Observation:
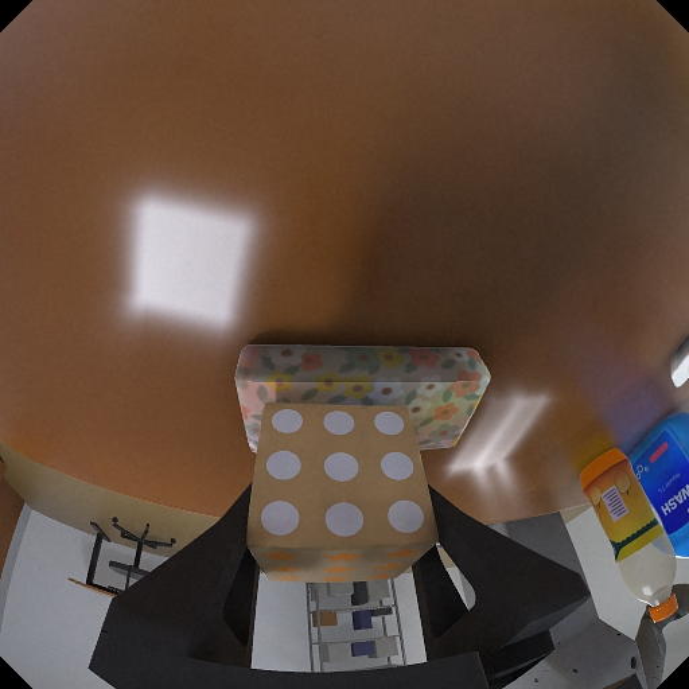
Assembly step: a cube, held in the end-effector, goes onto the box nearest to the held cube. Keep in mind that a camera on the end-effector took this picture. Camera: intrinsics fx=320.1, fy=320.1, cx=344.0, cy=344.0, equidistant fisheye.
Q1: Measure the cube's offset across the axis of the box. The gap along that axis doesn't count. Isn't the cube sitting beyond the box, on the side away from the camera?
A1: Yes
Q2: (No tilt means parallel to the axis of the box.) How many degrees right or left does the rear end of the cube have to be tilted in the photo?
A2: 2° right.
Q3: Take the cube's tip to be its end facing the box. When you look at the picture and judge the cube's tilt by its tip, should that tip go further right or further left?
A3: The tip should go further left.
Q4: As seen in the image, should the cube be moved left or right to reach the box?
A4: Right
